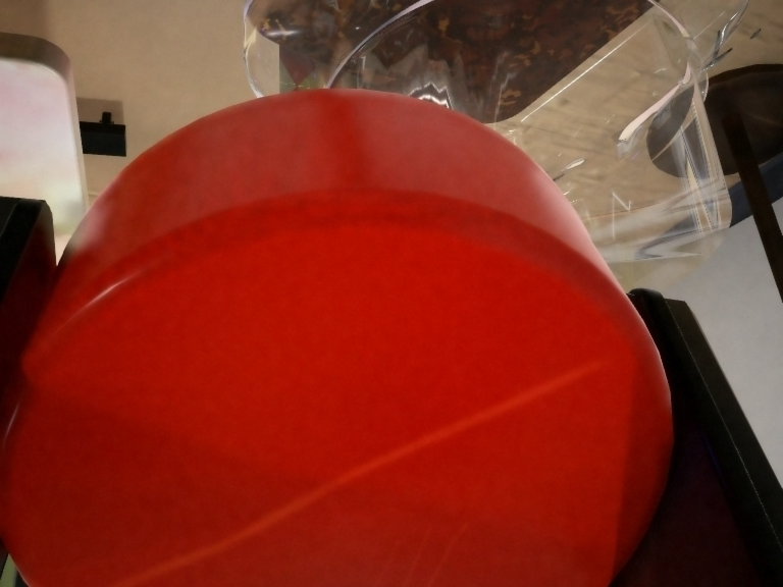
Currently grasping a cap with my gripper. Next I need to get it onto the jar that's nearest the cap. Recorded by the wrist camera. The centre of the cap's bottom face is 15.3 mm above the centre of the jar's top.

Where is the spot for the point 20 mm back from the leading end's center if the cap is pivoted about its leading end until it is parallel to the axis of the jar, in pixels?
[345, 554]

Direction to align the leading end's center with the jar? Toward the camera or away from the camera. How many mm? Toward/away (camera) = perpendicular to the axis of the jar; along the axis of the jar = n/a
Away, 14.5 mm

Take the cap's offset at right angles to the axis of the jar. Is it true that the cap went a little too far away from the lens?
No

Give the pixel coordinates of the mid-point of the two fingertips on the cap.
[345, 296]

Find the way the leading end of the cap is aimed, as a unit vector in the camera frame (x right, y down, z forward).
[-0.12, -0.52, 0.84]

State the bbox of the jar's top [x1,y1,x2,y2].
[324, 144, 732, 337]

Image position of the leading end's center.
[335, 353]

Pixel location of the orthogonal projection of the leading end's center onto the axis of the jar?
[542, 376]

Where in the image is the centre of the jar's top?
[524, 262]

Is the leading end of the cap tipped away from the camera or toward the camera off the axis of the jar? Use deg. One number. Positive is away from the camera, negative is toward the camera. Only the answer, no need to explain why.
+33

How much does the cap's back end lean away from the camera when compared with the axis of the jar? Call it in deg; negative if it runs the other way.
-33

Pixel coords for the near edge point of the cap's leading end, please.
[258, 94]

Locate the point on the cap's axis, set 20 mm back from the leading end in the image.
[350, 494]

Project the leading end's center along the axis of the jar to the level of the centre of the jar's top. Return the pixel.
[329, 226]
